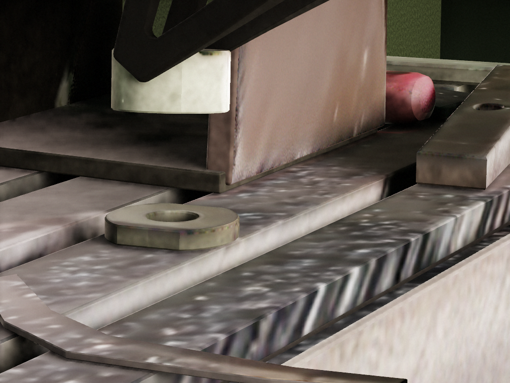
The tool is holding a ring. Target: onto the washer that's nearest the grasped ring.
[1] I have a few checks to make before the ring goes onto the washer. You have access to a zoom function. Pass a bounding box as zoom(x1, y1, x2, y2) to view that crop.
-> zoom(20, 0, 300, 280)
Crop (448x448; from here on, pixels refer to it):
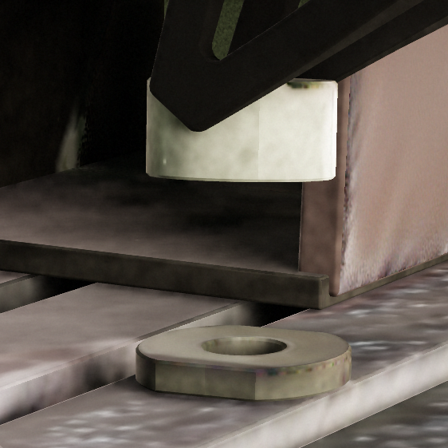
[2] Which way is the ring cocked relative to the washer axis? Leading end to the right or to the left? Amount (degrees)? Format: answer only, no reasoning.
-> Left, 1 degree
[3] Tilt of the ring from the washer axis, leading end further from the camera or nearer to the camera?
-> Nearer
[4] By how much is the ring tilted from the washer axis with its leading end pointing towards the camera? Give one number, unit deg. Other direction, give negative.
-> 6
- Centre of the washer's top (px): (243, 346)
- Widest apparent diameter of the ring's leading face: 189 px
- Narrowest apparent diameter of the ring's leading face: 10 px
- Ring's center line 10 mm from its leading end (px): (241, 129)
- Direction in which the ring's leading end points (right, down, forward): [-0.02, 1.00, 0.09]
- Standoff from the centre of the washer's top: 37 mm
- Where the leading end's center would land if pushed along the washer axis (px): (241, 346)
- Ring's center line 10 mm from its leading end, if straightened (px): (240, 129)
